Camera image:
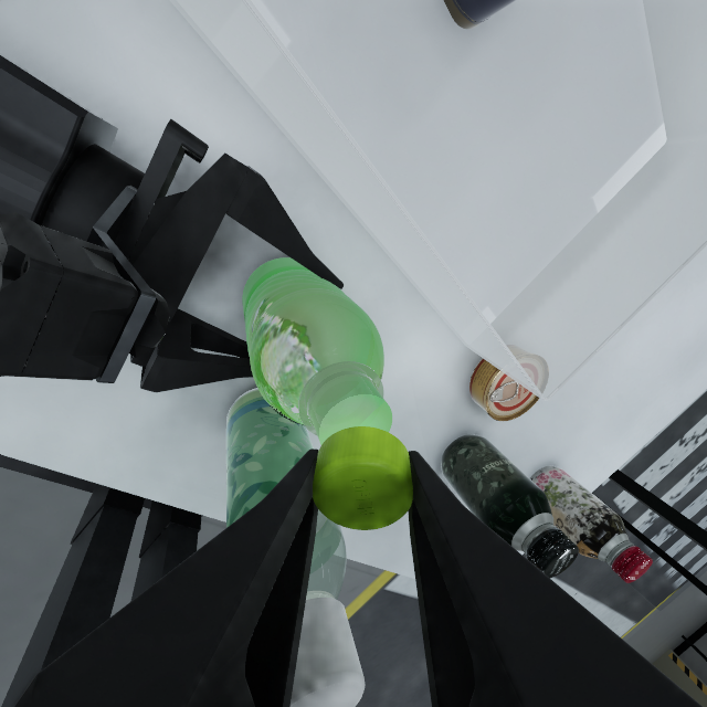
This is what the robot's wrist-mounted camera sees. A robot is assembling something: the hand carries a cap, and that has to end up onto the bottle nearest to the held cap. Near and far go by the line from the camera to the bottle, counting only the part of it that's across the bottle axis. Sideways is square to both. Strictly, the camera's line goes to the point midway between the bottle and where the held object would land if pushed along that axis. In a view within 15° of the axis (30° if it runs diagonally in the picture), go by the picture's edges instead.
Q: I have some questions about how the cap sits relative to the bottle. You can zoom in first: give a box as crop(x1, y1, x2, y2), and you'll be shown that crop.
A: crop(240, 340, 450, 550)
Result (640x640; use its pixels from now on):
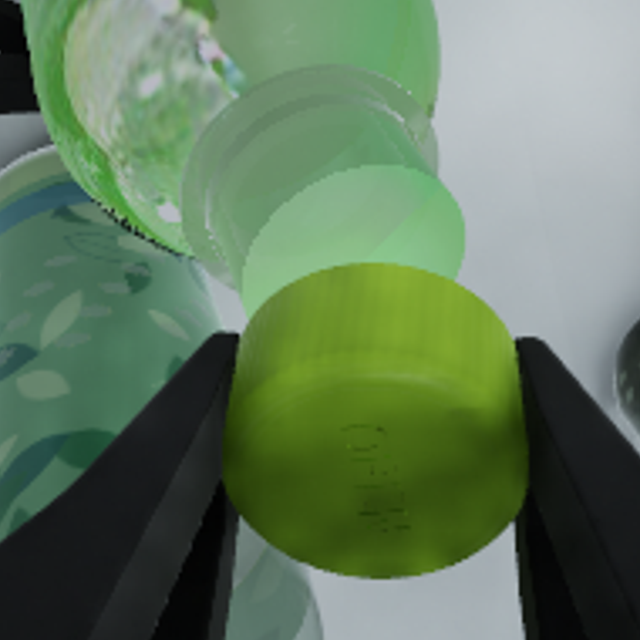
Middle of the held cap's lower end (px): (376, 375)
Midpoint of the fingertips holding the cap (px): (376, 379)
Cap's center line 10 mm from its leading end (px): (374, 451)
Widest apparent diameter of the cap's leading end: 283 px
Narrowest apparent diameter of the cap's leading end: 211 px
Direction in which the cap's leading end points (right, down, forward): [0.05, -0.44, 0.89]
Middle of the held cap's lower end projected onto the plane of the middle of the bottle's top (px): (357, 338)
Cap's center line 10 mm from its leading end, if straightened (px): (413, 446)

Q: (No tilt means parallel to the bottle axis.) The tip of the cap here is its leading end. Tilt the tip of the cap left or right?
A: Left

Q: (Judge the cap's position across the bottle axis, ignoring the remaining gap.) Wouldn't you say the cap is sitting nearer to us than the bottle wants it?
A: No
